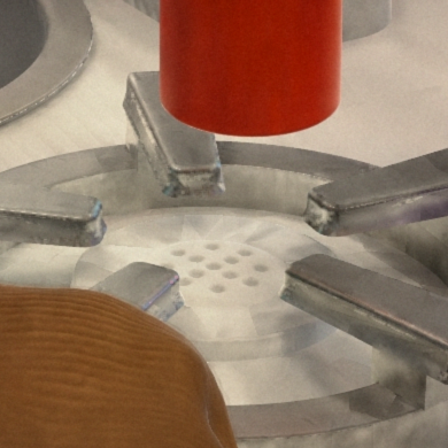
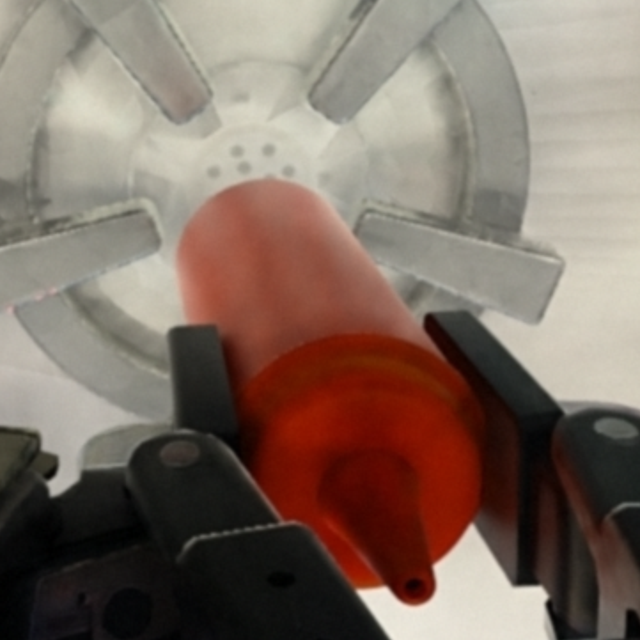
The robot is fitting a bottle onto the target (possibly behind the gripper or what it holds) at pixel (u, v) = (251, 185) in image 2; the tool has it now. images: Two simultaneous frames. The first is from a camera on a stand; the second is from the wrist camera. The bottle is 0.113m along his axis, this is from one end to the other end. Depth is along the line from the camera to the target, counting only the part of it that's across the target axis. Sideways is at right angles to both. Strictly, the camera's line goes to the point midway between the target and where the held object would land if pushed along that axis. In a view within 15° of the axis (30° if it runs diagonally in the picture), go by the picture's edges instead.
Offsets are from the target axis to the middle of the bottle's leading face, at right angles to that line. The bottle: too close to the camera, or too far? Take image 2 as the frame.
Too far
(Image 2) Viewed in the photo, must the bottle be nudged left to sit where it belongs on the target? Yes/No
No
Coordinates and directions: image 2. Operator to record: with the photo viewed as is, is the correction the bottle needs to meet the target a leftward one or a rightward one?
Rightward
